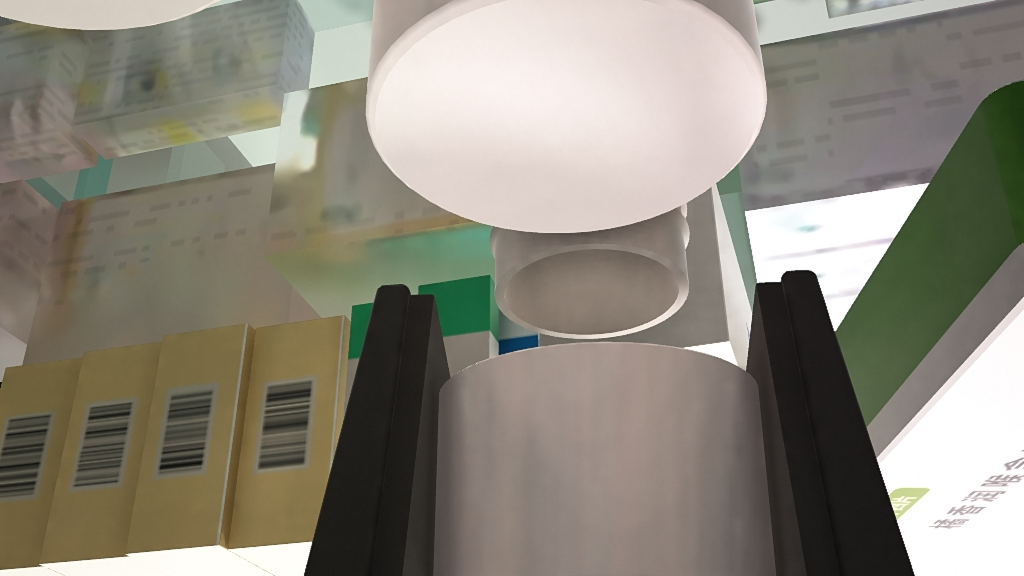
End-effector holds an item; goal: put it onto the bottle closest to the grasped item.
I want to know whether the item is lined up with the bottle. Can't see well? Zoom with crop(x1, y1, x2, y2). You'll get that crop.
crop(340, 136, 780, 576)
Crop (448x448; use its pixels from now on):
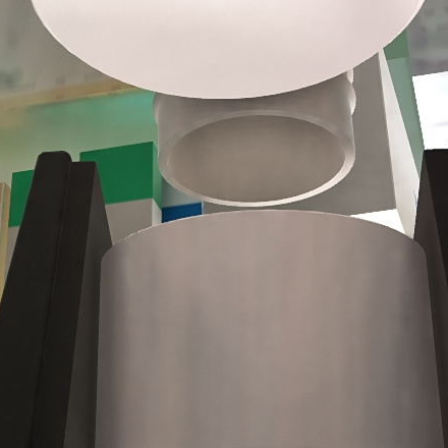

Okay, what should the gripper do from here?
Swing the item's rear end 5 degrees toward the camera, pivoting on its leading end. Then slide it straight on.
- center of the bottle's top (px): (256, 161)
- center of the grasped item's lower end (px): (261, 267)
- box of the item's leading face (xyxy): [100, 208, 426, 312]
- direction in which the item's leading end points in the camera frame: [0.00, -0.91, 0.41]
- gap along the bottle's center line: 15.3 mm
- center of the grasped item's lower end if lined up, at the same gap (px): (261, 268)
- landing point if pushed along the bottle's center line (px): (256, 160)
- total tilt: 5 degrees
